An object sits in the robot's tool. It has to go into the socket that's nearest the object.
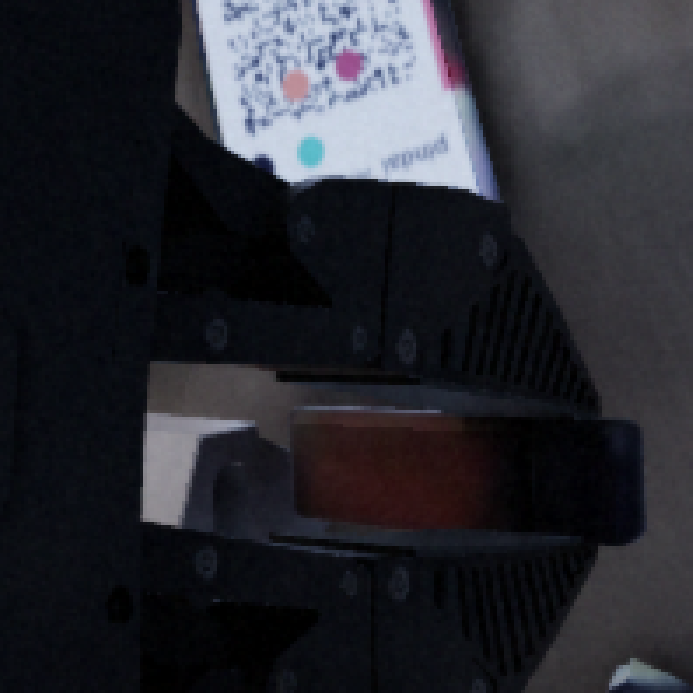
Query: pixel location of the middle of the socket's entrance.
[233, 537]

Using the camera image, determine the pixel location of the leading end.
[300, 461]

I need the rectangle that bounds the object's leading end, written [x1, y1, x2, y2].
[284, 407, 317, 515]

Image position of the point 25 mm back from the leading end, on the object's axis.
[388, 468]

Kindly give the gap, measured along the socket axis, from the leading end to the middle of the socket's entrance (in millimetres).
6.2

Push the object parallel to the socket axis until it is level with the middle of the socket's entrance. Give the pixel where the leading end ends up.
[275, 459]

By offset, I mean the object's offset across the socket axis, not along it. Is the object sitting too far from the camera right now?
Yes

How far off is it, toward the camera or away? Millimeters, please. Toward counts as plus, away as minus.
-18.2 mm

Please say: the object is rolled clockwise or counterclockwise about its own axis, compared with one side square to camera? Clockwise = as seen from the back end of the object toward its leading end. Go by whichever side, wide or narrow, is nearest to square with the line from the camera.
Counterclockwise

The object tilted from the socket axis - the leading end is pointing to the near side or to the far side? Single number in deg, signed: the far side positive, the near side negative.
21

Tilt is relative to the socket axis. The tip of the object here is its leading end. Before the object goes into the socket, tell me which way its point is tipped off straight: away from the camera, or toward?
Away

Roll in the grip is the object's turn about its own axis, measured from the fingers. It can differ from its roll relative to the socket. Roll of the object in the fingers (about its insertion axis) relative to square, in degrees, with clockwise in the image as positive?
-8°

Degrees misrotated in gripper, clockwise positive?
-8°

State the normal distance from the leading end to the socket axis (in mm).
24.7
